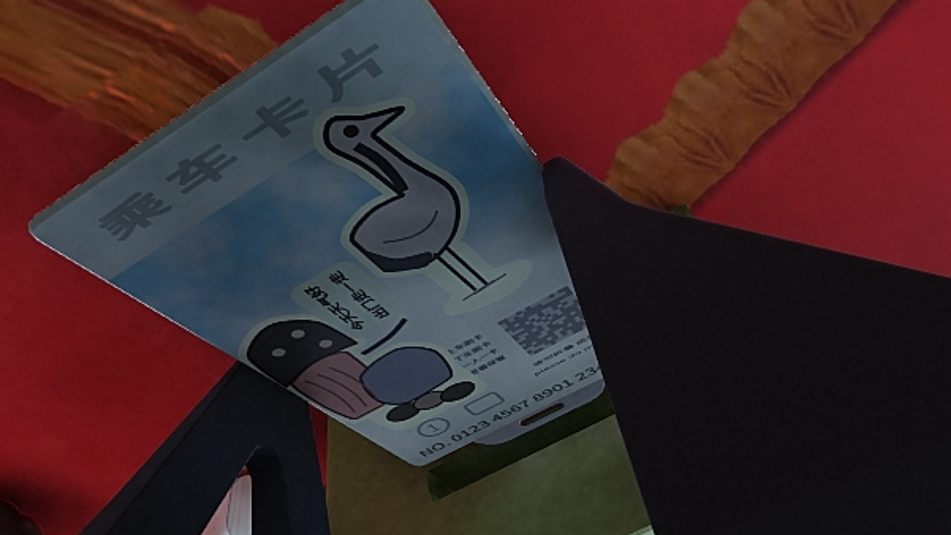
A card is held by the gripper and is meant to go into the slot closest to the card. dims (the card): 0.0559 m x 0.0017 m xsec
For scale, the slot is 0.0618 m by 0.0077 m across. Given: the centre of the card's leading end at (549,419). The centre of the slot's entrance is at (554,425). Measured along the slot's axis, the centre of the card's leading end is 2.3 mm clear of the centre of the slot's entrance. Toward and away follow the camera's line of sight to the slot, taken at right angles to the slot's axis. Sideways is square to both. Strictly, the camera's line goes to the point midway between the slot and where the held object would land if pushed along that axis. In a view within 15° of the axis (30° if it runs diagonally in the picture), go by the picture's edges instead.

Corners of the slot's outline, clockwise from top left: (426,471), (686,341), (702,371), (429,503)
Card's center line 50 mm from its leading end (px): (415,301)
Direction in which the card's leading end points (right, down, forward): [0.51, 0.56, 0.65]
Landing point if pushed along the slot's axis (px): (554,425)
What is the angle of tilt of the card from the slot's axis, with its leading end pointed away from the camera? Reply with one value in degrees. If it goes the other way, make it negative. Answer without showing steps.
7.9
